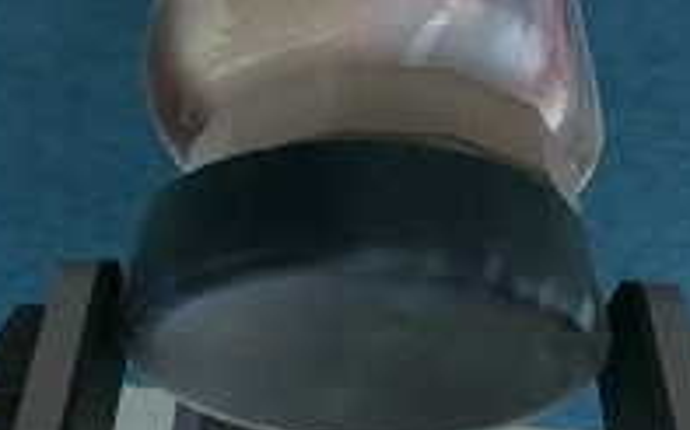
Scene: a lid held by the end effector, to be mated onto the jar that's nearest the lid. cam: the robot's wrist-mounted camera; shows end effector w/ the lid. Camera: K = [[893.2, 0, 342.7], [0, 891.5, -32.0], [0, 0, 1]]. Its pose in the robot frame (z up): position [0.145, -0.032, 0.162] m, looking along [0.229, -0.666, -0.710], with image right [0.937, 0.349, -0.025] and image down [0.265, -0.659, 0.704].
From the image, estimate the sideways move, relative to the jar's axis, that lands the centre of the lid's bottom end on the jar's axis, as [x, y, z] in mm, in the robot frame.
[4.2, -4.0, 0.0]
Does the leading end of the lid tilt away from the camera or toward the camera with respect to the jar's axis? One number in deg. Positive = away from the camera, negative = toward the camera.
-1.1
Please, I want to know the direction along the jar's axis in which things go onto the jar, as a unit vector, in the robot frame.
[0.00, 0.00, -1.00]
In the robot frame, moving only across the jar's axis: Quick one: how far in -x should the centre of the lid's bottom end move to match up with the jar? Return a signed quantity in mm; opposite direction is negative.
-4
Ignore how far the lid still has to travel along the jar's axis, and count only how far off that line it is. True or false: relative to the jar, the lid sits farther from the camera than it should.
False
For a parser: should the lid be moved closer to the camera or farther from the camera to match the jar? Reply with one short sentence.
It should be moved farther from the camera.
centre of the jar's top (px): (378, 243)
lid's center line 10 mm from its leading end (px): (361, 338)
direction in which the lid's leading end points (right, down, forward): [0.03, -0.72, 0.70]
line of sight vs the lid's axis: 64.5°
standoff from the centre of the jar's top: 7 mm
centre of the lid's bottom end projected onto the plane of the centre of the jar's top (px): (362, 225)
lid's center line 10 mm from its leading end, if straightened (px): (361, 338)
